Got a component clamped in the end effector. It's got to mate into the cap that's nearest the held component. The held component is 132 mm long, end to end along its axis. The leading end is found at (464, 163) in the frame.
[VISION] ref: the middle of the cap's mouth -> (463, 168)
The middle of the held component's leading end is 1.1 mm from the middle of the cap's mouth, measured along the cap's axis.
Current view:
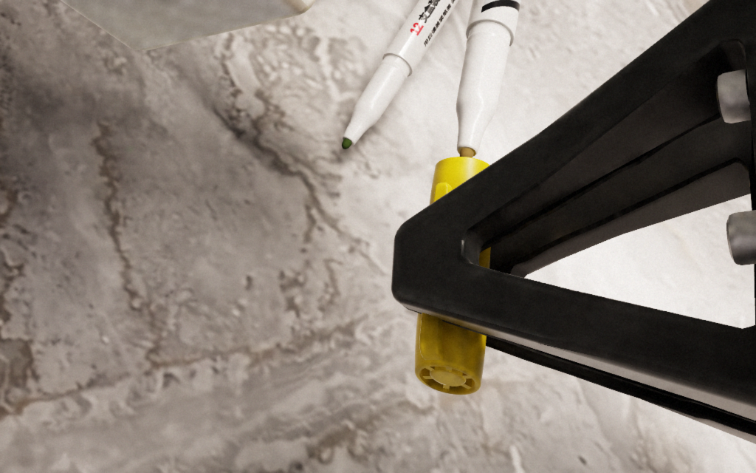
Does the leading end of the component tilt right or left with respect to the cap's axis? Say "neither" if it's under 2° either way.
Left

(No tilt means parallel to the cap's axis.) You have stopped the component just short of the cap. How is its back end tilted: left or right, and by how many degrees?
Right, 5.6°

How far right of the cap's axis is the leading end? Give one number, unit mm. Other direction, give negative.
0.1

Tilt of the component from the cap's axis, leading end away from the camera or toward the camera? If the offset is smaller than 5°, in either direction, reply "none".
Toward
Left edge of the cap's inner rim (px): (438, 166)
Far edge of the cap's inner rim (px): (463, 178)
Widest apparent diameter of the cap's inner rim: 50 px
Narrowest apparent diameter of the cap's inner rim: 21 px
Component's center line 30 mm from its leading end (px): (488, 45)
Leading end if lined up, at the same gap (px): (464, 163)
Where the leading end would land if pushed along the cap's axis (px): (464, 168)
